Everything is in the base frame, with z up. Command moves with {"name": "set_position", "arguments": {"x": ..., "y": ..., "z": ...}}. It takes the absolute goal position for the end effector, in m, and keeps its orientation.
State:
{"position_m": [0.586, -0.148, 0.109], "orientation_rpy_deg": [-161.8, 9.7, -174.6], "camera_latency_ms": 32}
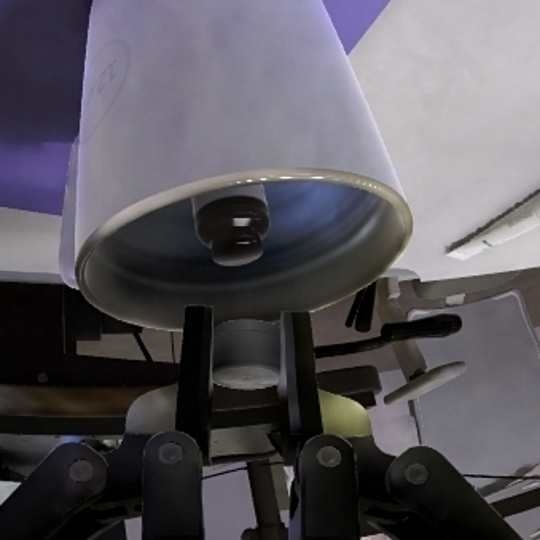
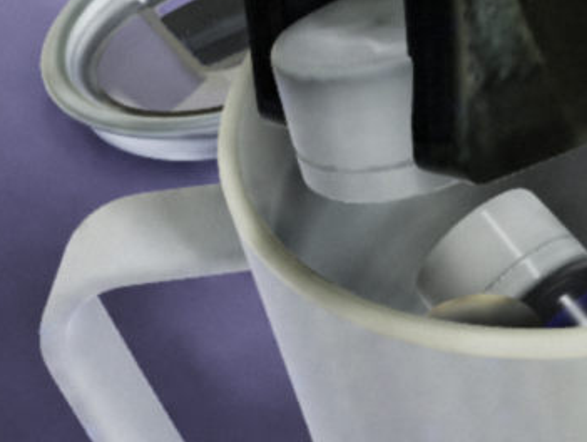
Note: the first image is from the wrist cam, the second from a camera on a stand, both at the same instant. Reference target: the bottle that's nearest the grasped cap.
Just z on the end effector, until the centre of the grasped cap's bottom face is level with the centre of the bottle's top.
{"name": "set_position", "arguments": {"x": 0.586, "y": -0.148, "z": 0.083}}
